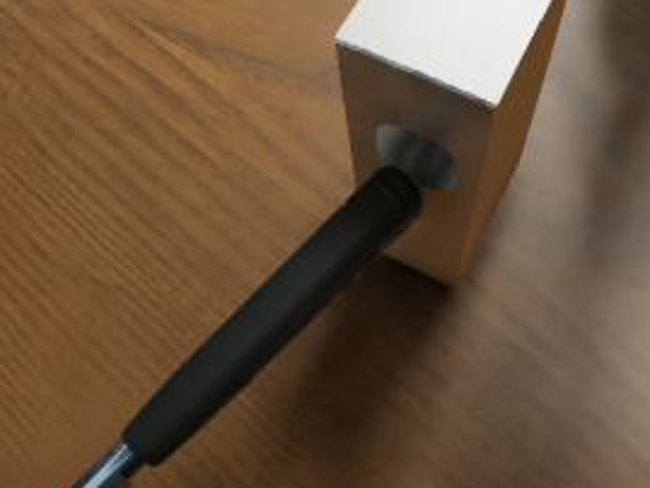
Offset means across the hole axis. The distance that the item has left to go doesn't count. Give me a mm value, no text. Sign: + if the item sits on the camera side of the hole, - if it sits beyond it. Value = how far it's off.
-5.8
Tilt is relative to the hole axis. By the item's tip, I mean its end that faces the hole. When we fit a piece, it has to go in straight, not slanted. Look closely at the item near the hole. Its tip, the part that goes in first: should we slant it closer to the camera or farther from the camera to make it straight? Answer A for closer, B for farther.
B
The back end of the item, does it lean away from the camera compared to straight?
Yes
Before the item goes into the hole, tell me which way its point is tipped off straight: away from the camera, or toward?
Toward
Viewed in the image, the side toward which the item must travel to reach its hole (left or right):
Left
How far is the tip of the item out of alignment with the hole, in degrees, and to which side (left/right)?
16 degrees, right
